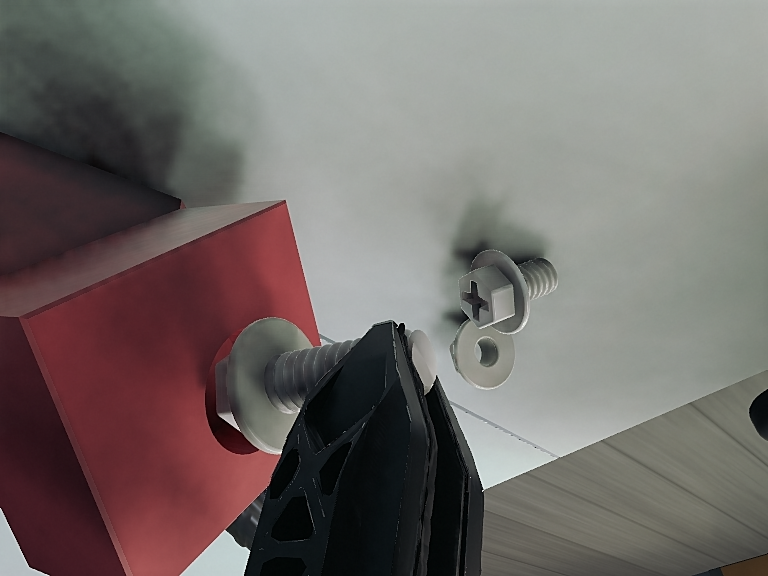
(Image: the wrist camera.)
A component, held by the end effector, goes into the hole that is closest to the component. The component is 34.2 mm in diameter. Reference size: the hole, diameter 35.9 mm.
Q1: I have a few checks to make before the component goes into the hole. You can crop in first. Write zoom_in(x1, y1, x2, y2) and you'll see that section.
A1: zoom_in(40, 156, 460, 576)
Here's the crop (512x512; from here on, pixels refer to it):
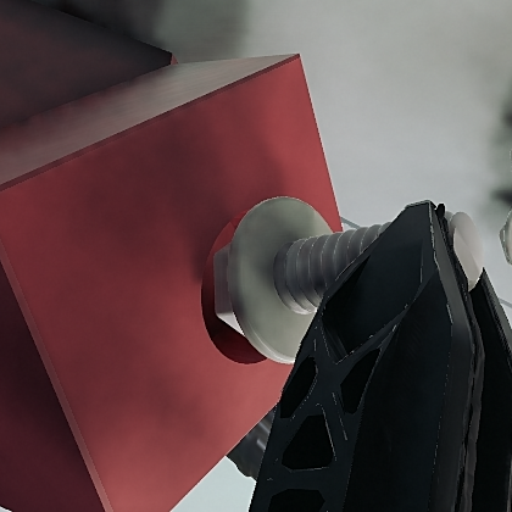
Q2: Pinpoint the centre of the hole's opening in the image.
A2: (260, 284)
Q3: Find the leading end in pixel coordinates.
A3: (248, 285)
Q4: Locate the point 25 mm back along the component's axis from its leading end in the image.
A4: (341, 270)
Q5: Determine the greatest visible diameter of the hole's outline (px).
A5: 159
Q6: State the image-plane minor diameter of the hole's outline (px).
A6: 106
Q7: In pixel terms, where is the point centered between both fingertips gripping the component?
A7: (447, 235)
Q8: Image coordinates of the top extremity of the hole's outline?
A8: (271, 207)
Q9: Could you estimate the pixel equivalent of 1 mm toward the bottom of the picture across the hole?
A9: 4.4
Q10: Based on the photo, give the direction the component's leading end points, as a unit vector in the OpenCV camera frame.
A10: [-0.85, 0.20, 0.49]
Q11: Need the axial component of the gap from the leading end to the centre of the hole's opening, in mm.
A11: 5.7
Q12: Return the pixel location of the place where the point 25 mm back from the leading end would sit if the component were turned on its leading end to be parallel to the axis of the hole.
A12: (342, 296)
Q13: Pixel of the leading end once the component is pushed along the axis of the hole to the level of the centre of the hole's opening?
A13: (228, 283)
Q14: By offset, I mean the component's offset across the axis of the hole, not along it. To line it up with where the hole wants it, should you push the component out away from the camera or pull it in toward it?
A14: Push out
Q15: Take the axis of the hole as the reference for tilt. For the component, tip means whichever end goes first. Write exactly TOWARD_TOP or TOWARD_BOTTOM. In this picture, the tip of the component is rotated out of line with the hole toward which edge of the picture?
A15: TOWARD_BOTTOM
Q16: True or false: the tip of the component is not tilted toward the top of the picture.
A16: True
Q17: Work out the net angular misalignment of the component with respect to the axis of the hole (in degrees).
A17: 12
